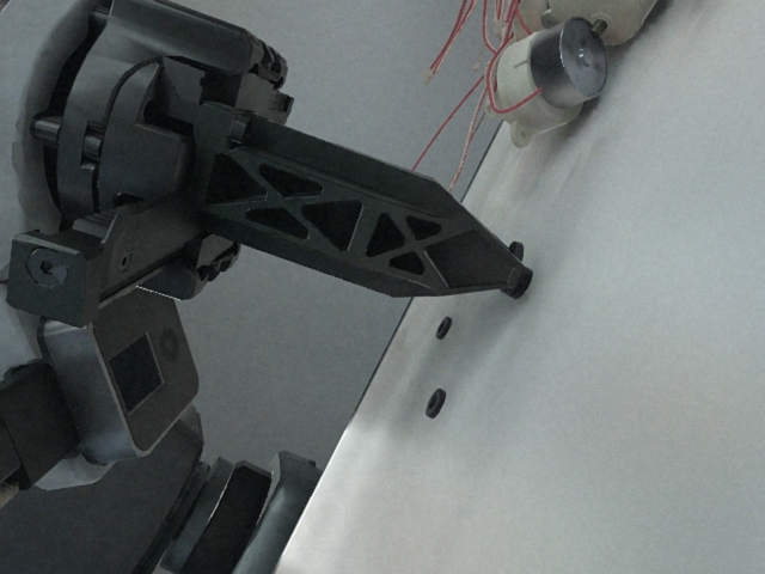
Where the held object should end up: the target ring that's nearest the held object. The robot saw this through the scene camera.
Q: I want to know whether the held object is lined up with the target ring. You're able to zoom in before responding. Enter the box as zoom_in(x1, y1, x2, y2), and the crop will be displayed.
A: zoom_in(470, 190, 590, 310)
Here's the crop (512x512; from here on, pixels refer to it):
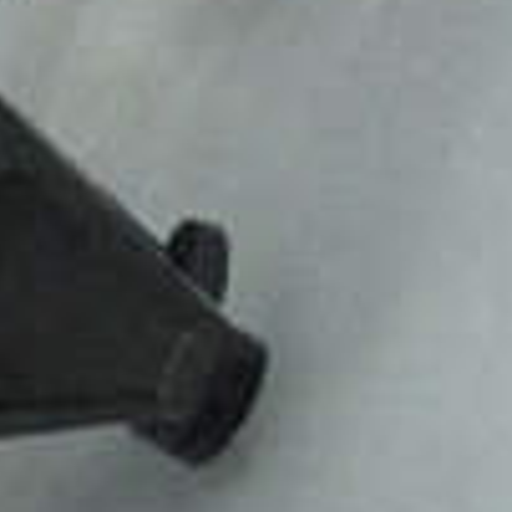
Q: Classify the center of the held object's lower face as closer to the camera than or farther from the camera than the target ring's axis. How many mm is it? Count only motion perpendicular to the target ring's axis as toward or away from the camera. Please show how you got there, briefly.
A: Leading end at [200, 301], target ring at [165, 370]
Gap along the axis ≈ 2.3 mm
Pushed straight on, it lands at [232, 319]
Its miss has a component of 31.8 px closer to the camera
Scale that way ≈ 4.75 px/mm
Offset = 31.8 / 4.75 = 6.7 mm
=> 6.7 mm closer
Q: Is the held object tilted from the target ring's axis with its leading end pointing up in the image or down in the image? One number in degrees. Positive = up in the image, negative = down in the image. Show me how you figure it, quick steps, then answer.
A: Leading end at [200, 301]
10 mm back along its center line: [43, 260]
If it were straight, that would be at [59, 222]
The difference has a component of 40.1 px down in the image
At about 16.76 px/mm, that's 40.1 / 16.76 = 2.4 mm
Its back end leans asin(2.4 / 10) = 14° that way, so its leading end points up in the image
=> 14
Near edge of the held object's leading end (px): [221, 311]
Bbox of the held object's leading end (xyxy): [170, 225, 231, 377]
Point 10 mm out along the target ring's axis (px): [32, 296]
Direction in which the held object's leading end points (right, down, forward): [0.97, 0.25, 0.05]
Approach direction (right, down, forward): [0.88, 0.47, 0.09]
